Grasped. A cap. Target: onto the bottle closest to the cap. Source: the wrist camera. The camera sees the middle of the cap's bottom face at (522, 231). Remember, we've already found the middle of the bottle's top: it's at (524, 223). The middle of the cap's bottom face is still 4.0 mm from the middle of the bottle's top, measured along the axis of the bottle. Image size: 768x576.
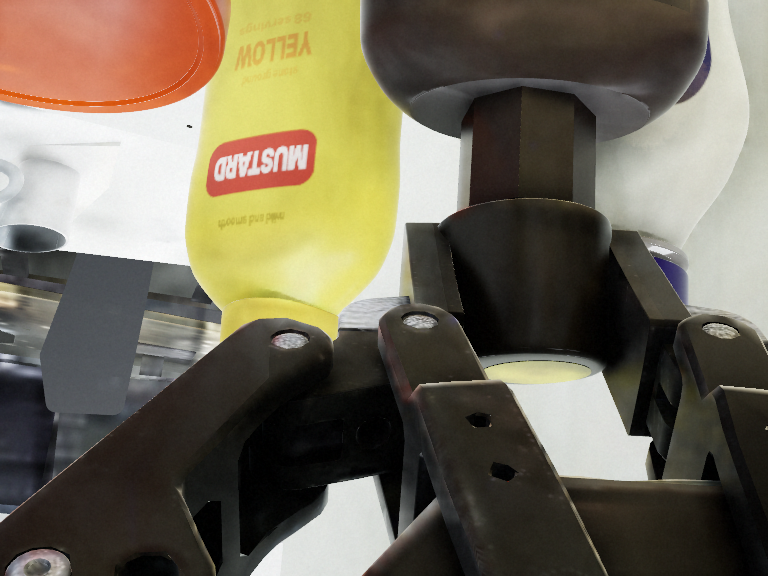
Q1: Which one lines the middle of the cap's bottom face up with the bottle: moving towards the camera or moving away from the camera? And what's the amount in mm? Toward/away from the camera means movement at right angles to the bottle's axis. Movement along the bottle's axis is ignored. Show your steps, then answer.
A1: Leading end at (522, 231), bottle at (524, 223)
Gap along the axis ≈ 4.0 mm
Pushed straight on, it lands at (522, 210)
Its miss has a component of 12.4 px towards the camera
Scale that way ≈ 1.92 px/mm
Offset = 12.4 / 1.92 = 6.5 mm
So: 6.5 mm away
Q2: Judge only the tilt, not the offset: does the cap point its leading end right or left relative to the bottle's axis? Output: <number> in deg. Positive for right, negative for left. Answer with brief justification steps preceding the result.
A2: Leading end at (522, 231)
20 mm back along its center line: (525, 336)
If it were straight, that would be at (518, 336)
The difference has a component of 6.3 px right
At about 5.67 px/mm, that's 6.3 / 5.67 = 1.1 mm
Its tail end leans asin(1.1 / 20) = 3° that way, so its leading end points left
So: -3
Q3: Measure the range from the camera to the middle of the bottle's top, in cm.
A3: 18.0 cm
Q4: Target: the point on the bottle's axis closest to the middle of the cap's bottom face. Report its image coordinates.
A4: (523, 242)
